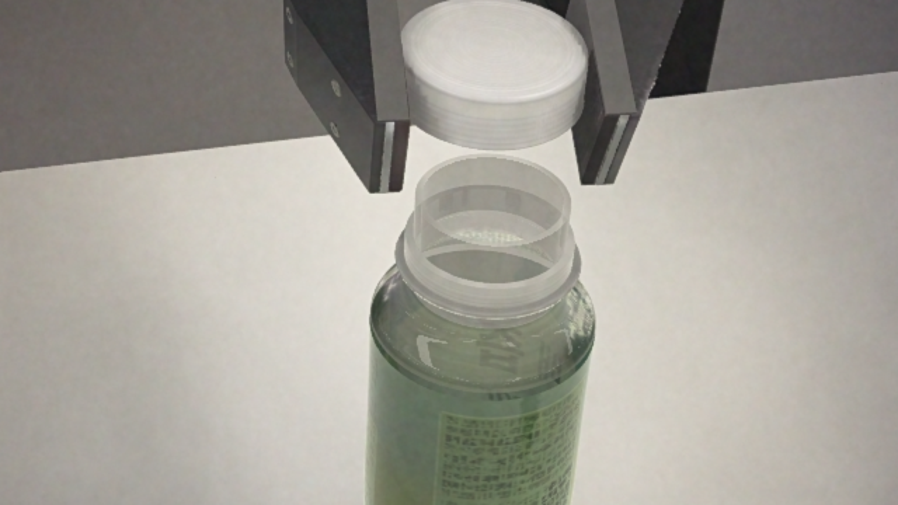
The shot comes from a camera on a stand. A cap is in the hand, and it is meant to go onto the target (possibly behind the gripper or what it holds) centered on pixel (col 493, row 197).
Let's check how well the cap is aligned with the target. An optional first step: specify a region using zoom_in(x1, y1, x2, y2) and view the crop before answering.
zoom_in(310, 0, 650, 340)
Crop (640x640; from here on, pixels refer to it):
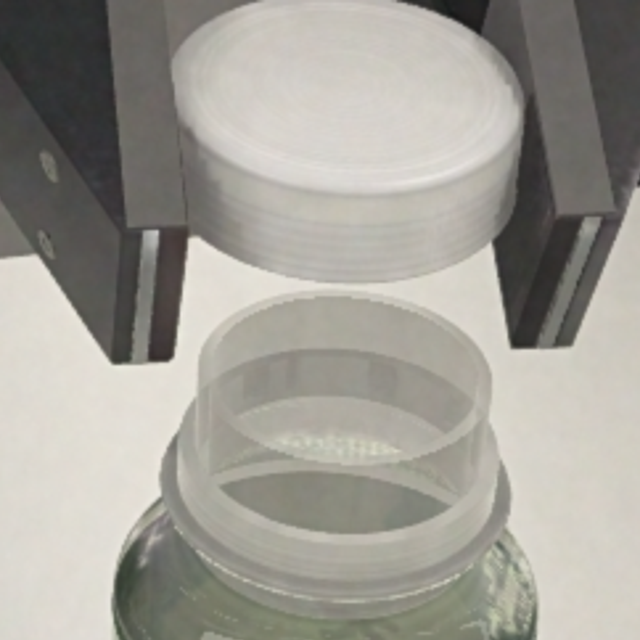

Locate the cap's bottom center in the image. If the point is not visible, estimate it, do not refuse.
(337, 175)

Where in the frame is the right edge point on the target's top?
(494, 385)

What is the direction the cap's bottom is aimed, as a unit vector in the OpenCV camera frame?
[-0.05, 0.74, 0.67]

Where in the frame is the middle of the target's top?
(345, 373)

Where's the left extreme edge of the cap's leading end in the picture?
(159, 160)

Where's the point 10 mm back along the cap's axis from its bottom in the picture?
(344, 98)

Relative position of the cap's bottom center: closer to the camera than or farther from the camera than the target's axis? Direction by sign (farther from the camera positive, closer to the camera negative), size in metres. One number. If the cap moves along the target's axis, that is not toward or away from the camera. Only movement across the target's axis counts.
-0.003

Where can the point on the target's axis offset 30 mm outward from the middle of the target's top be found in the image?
(364, 153)

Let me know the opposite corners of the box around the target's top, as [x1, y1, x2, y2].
[197, 288, 493, 464]

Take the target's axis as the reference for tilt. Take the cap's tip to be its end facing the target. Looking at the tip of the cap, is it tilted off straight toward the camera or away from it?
Away

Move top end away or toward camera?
away

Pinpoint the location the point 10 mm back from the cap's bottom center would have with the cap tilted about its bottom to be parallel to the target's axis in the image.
(344, 95)

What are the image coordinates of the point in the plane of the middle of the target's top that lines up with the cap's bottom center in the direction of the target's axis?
(320, 384)
